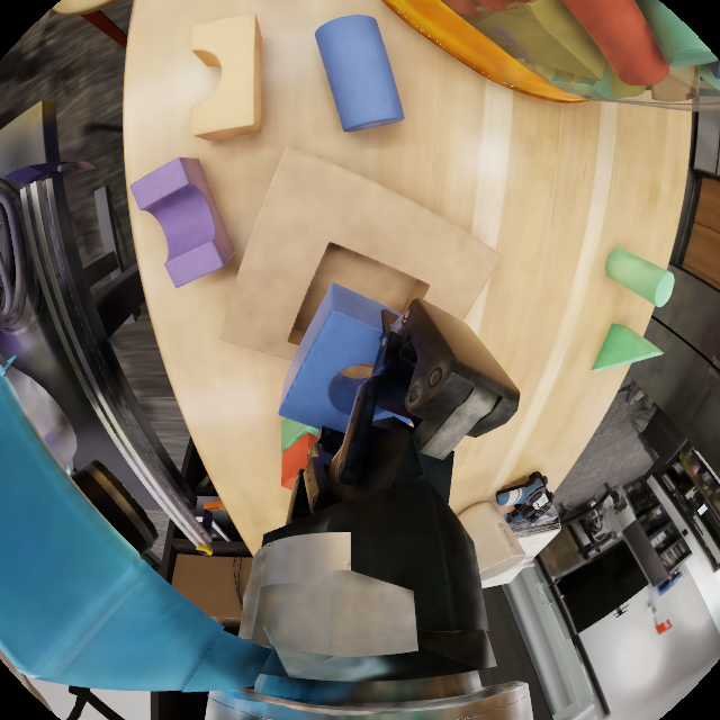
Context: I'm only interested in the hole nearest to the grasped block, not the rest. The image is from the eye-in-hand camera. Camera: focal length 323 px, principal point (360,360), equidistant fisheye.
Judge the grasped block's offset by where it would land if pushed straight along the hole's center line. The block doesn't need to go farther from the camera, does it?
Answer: No, it doesn't.
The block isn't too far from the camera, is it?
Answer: Yes, it is.
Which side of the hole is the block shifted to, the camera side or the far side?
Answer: The far side, 16 mm.
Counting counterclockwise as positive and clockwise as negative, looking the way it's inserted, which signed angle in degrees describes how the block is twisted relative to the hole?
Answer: -2°
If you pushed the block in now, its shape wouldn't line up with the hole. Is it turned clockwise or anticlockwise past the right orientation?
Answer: It's turned clockwise past it.
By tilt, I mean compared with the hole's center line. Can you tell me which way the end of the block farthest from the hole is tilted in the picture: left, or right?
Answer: Left
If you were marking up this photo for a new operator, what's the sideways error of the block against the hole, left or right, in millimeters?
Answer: Left, 8 mm
